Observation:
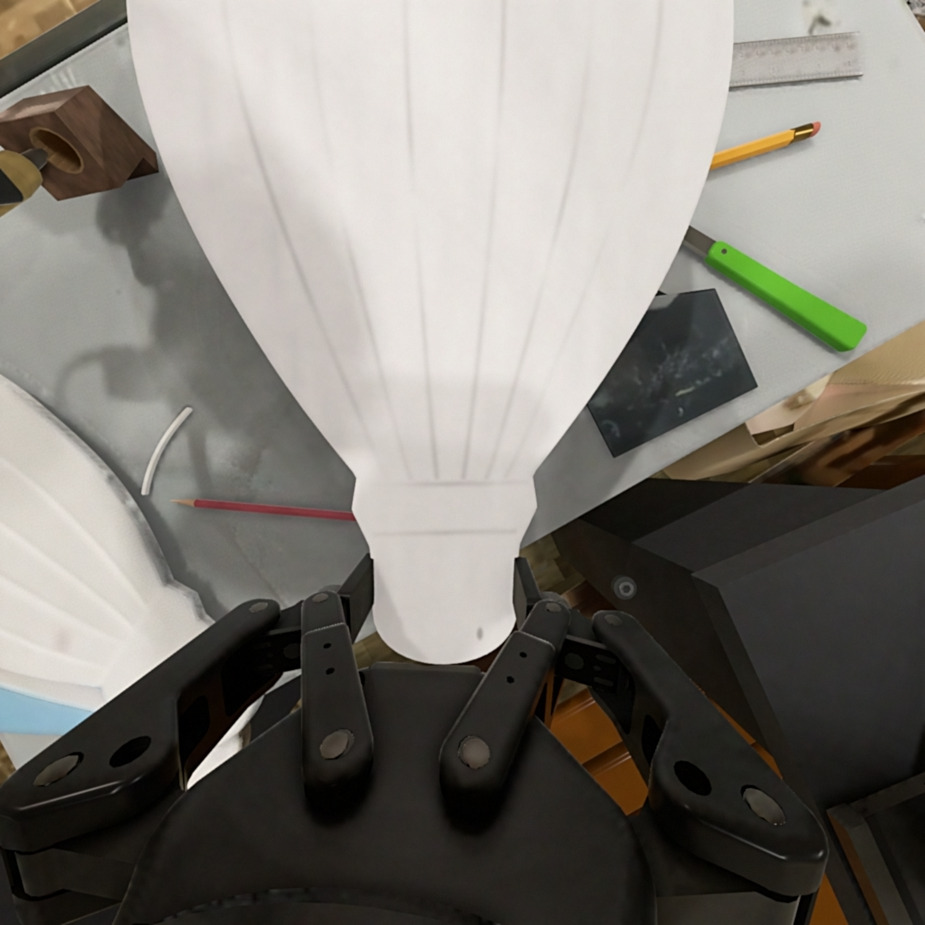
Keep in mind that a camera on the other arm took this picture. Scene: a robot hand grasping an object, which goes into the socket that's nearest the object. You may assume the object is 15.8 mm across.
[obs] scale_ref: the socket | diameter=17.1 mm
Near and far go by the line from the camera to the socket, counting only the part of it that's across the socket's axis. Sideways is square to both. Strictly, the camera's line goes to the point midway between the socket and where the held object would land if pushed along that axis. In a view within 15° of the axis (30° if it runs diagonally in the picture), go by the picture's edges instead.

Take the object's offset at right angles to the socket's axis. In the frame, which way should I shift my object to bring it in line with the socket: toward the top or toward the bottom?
bottom
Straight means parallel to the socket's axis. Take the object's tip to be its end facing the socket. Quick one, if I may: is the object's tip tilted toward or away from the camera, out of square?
Toward
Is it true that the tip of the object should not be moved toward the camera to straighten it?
Yes
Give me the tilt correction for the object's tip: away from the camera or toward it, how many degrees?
Away from the camera, 7.6°
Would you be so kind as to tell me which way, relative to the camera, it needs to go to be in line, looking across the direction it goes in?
Toward the camera
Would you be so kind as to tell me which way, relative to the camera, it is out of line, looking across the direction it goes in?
Away from the camera
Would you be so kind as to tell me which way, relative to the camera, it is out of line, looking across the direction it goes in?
Away from the camera
